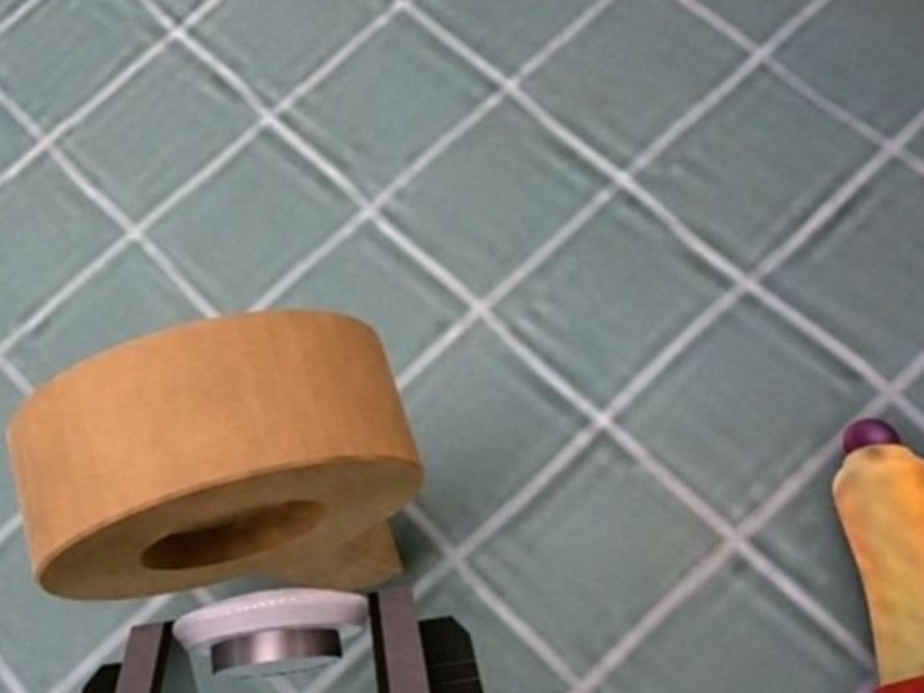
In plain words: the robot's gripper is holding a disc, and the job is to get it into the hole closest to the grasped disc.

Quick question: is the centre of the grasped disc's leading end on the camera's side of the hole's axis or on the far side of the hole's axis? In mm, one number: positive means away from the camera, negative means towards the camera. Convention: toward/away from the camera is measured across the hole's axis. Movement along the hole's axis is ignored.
-10.8
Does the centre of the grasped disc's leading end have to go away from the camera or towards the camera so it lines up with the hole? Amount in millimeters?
10.8 mm away
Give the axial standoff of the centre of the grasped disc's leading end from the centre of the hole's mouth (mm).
12.5
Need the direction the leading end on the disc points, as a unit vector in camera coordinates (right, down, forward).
[-0.12, -0.92, 0.36]
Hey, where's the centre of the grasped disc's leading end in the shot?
[269, 594]
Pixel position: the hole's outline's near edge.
[228, 512]
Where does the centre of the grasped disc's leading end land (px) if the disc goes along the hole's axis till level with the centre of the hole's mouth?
[248, 515]
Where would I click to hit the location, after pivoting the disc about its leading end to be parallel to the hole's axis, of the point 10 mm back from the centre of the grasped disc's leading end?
[287, 660]
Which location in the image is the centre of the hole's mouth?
[235, 536]
